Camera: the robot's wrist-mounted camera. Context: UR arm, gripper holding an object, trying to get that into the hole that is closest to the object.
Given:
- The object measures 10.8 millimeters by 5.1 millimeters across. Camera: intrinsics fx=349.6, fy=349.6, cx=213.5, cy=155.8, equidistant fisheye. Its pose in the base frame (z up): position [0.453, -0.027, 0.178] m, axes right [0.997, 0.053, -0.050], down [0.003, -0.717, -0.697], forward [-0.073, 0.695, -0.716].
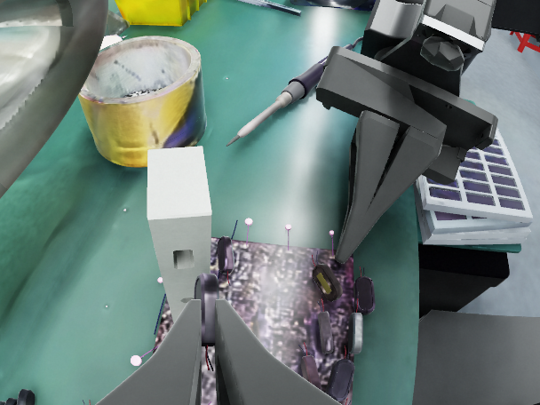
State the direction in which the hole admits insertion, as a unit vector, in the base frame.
[-0.17, 0.99, 0.00]
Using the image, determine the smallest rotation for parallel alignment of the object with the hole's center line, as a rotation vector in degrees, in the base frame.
[-5, -1, 6]
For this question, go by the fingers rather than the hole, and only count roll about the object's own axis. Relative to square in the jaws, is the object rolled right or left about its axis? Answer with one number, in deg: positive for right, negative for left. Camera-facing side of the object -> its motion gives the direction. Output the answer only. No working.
14
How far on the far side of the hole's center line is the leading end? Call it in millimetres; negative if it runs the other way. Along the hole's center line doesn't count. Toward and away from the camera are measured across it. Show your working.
Leading end at [205, 274], hole at [183, 259]
Gap along the axis ≈ 5.0 mm
Pushed straight in, it lands at [204, 260]
Its miss has a component of 2.4 px farther from the camera
Scale that way ≈ 1.53 px/mm
Offset = 2.4 / 1.53 = 1.6 mm
=> 1.6
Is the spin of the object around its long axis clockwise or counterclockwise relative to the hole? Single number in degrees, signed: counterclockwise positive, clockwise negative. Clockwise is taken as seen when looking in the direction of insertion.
-14
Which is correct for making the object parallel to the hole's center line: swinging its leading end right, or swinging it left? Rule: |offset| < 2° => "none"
Left
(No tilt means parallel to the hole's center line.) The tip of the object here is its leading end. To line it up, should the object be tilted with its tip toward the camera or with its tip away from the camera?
Tilt it 5° with its tip away from the camera.
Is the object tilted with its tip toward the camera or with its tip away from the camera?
It's tilted 5° with its tip toward the camera.
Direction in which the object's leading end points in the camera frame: [-0.02, -0.77, 0.63]
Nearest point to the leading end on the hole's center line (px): [184, 274]
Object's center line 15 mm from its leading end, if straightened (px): [211, 322]
